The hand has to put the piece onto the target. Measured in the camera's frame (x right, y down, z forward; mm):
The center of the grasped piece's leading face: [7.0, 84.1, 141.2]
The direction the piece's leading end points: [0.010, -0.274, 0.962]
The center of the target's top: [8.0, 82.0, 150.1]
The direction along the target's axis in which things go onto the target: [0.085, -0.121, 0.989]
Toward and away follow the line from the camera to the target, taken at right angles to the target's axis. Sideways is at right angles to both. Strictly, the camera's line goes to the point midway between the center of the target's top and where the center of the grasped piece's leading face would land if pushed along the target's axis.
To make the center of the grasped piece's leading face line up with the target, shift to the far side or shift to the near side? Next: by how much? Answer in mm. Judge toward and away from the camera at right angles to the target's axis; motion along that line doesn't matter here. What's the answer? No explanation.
1 mm to the near side

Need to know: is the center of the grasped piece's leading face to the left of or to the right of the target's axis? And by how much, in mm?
0 mm

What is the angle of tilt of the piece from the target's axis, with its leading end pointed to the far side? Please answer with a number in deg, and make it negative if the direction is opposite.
-9

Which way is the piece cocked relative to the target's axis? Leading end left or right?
Left
